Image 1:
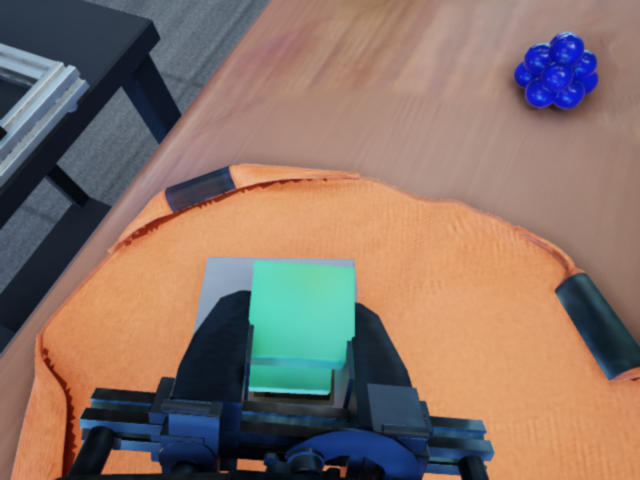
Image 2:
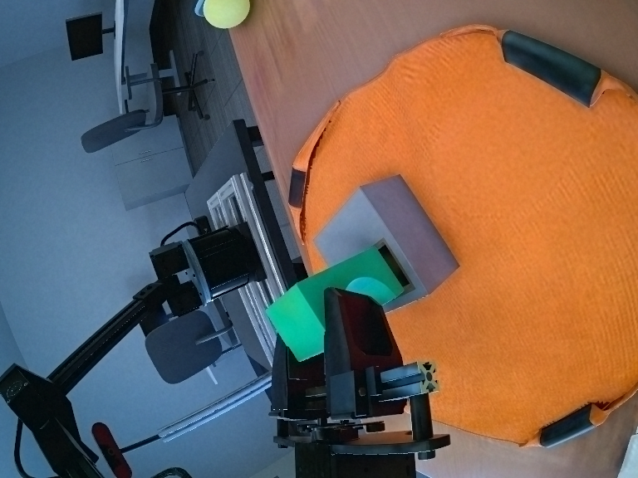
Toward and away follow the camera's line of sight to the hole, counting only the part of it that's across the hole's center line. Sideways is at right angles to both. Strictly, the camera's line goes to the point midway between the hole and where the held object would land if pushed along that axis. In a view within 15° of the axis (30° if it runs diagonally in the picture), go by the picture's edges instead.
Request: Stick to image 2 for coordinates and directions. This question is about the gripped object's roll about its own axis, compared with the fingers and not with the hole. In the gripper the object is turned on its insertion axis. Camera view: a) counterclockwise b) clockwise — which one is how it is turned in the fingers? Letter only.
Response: a
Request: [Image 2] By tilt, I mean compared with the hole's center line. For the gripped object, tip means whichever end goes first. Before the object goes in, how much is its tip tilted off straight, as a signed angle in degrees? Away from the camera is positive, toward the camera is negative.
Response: +13°
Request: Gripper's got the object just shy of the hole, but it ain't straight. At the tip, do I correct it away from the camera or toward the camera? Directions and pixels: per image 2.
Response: Toward
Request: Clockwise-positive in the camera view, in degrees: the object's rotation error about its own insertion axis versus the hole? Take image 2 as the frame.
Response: -2°
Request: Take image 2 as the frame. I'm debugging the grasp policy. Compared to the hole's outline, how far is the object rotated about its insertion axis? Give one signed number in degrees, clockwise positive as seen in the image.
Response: -2°
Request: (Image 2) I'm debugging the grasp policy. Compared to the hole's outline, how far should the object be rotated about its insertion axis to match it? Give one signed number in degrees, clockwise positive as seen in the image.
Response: 2°
